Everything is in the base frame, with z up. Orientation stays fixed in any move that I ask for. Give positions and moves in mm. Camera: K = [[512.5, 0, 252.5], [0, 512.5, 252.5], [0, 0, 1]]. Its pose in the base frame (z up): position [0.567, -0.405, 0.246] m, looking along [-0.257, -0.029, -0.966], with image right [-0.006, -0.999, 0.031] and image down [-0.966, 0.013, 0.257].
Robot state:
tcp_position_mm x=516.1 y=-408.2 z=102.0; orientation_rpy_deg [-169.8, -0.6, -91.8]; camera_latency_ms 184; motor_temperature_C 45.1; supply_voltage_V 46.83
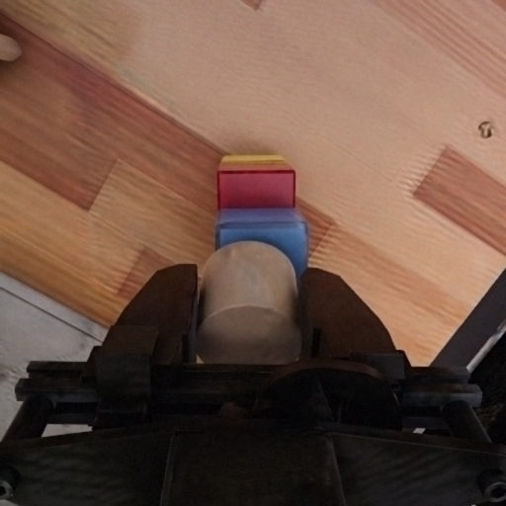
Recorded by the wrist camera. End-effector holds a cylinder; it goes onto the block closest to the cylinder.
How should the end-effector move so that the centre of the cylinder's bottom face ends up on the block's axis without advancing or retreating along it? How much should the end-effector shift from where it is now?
x=1.6 y=-4.5 z=0.0
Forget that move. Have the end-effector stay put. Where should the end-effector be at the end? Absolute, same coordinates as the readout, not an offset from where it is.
x=516.1 y=-408.2 z=102.0
